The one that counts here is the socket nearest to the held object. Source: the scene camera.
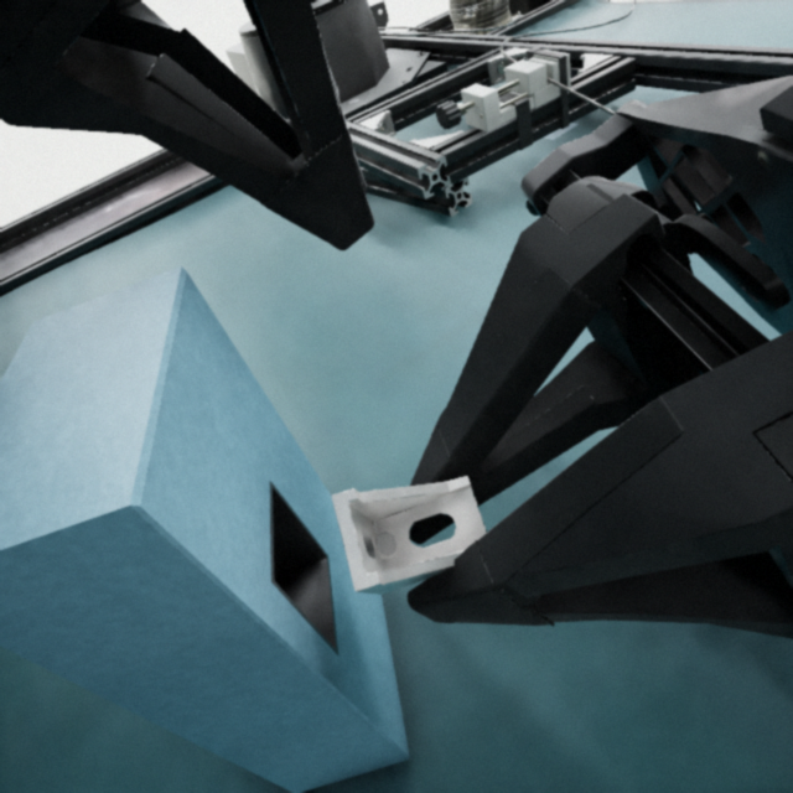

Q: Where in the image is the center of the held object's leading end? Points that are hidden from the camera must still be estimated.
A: (357, 547)
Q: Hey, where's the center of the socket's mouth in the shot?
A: (304, 568)
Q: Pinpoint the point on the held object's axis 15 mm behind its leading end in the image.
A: (424, 526)
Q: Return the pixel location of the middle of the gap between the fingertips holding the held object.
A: (417, 560)
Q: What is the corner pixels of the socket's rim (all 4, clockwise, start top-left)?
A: (272, 484), (326, 556), (336, 649), (274, 583)
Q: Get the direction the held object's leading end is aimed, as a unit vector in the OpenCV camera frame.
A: [-0.95, 0.31, 0.03]
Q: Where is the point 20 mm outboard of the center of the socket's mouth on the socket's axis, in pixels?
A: (393, 538)
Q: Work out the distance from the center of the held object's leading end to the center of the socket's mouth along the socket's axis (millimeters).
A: 12.1
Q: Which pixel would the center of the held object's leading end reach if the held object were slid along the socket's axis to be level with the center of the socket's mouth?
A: (304, 565)
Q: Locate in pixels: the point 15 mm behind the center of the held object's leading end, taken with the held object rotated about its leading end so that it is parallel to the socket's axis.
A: (423, 525)
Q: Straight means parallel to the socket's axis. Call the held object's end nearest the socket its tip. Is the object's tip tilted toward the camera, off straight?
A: Yes.
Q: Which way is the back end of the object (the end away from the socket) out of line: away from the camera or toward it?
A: Away from the camera
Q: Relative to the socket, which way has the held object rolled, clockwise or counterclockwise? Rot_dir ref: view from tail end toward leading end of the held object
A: Counterclockwise
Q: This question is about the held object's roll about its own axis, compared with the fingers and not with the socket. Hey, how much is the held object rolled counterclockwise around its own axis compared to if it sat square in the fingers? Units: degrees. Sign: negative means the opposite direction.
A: +26
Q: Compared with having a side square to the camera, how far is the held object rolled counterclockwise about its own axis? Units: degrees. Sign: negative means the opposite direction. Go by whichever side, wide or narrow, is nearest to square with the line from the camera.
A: -7
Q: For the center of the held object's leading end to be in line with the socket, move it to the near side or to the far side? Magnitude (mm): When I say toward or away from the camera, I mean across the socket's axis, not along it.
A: 0.0 mm
